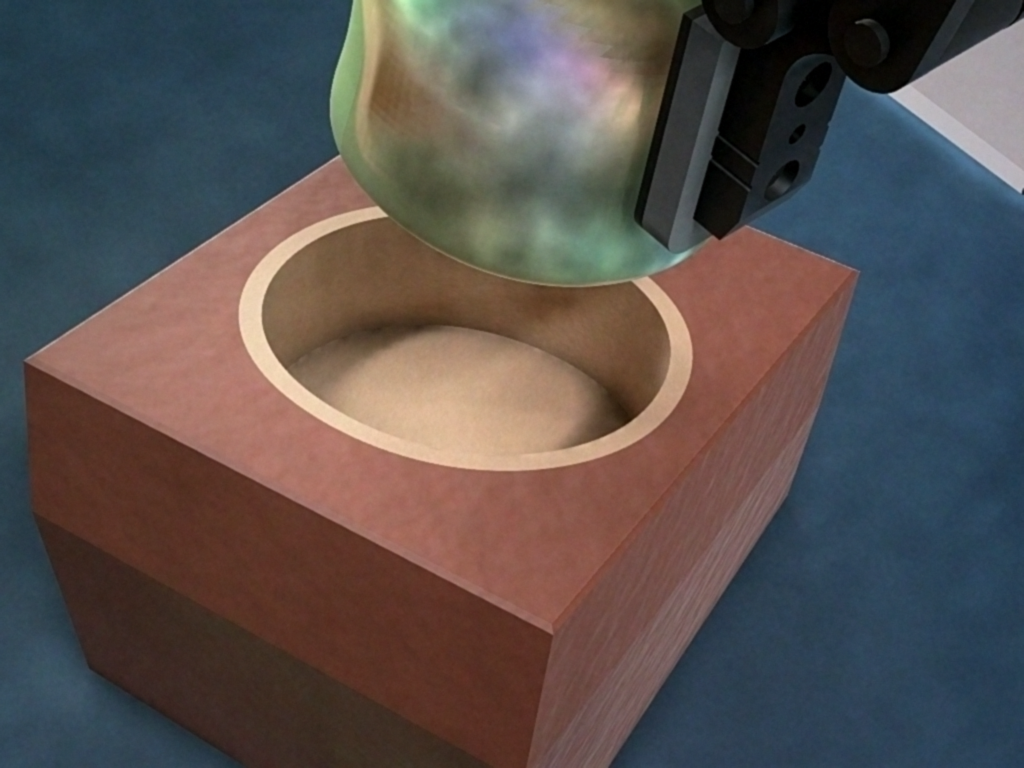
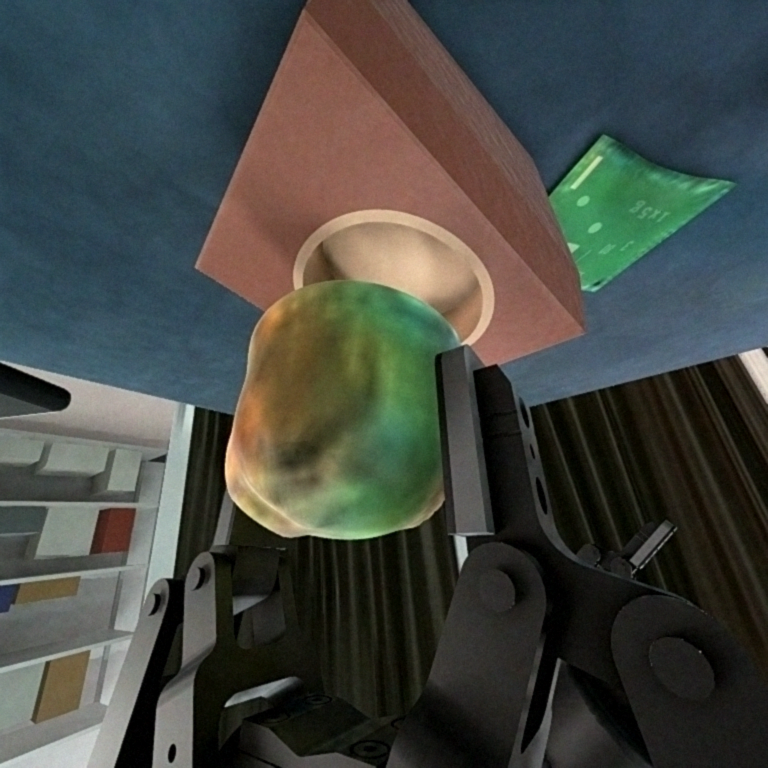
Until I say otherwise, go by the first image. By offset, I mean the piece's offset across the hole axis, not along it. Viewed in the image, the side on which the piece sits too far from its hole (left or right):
Right
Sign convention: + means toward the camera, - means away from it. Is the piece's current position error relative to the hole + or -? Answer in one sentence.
The error is -.
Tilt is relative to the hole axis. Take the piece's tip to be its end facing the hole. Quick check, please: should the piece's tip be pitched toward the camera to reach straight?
Yes
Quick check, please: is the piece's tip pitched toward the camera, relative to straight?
No
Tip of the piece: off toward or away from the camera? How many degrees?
Away, 8°
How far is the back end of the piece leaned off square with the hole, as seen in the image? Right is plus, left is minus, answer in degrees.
5°
